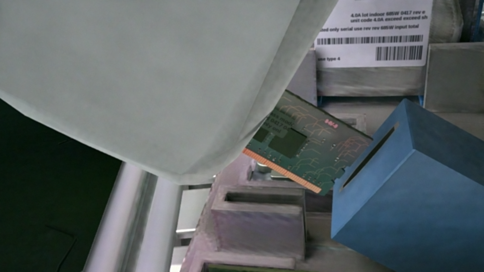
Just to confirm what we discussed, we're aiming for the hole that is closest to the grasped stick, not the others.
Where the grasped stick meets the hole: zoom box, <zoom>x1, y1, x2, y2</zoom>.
<zoom>230, 82, 420, 272</zoom>
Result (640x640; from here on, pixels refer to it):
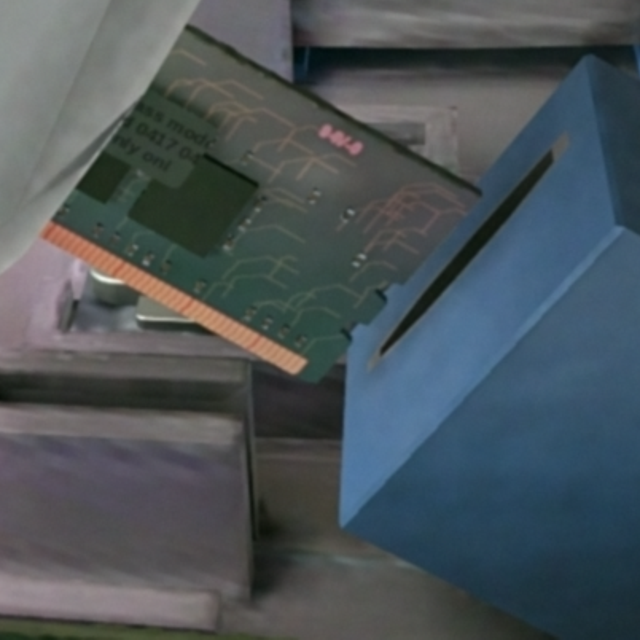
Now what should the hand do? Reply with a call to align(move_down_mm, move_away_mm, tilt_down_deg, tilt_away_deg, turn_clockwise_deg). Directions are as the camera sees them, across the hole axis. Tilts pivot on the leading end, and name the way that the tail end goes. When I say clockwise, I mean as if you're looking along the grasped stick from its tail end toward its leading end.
align(-6.4, 1.3, 1, 0, 0)
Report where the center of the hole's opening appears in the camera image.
(461, 260)
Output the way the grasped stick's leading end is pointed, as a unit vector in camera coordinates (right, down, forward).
[0.87, 0.48, 0.11]
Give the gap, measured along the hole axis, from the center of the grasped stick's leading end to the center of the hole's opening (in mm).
5.2
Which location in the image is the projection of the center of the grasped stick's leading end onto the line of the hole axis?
(419, 237)
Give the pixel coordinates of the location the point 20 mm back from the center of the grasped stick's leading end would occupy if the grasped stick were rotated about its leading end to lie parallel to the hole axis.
(228, 206)
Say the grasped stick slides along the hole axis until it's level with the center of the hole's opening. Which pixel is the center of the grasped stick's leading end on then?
(436, 315)
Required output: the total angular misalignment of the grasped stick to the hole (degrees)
1
